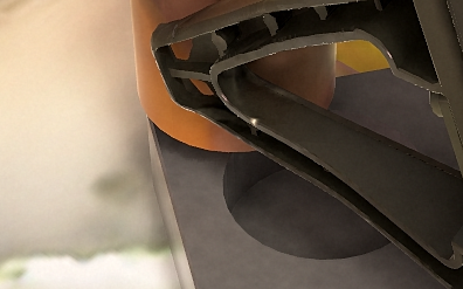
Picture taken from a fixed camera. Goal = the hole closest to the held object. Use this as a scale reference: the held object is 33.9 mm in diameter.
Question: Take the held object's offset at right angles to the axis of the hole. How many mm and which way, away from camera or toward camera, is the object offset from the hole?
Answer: 17.0 mm away from the camera.
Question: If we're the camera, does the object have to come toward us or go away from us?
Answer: toward us
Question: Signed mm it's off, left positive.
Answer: 14.8 mm
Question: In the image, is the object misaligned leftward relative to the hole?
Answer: Yes
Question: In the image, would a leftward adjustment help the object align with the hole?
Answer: No
